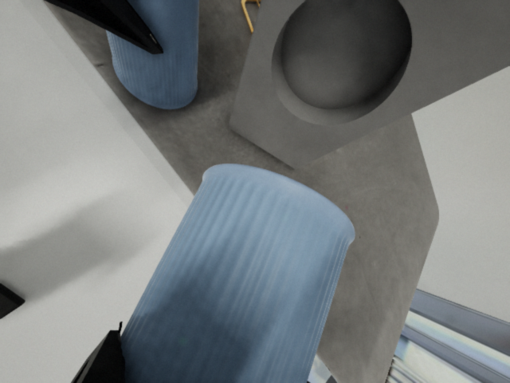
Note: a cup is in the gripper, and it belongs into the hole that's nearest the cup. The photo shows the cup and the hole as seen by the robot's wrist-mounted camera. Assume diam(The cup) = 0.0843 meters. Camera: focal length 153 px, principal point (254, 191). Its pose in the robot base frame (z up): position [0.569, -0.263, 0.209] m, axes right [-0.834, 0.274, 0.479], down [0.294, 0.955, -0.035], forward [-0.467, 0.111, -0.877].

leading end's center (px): (269, 213)
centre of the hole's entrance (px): (326, 78)
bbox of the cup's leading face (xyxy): [204, 162, 355, 245]
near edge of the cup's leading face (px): (285, 174)
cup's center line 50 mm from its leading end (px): (228, 311)
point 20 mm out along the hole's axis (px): (318, 98)
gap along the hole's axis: 105.6 mm
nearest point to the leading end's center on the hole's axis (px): (270, 211)
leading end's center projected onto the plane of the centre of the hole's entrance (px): (323, 86)

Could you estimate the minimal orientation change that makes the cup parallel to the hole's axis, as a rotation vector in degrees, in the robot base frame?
[-5, 6, 5]

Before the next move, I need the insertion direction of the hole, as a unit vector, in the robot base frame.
[-0.72, -0.69, 0.00]

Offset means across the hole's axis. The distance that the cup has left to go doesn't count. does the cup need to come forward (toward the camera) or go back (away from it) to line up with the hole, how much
forward, 6.3 mm

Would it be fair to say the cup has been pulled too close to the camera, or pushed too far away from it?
pushed

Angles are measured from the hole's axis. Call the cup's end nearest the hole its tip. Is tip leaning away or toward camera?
away

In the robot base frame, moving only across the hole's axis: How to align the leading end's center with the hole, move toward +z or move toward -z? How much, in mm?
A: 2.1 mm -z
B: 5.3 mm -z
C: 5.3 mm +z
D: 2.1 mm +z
C
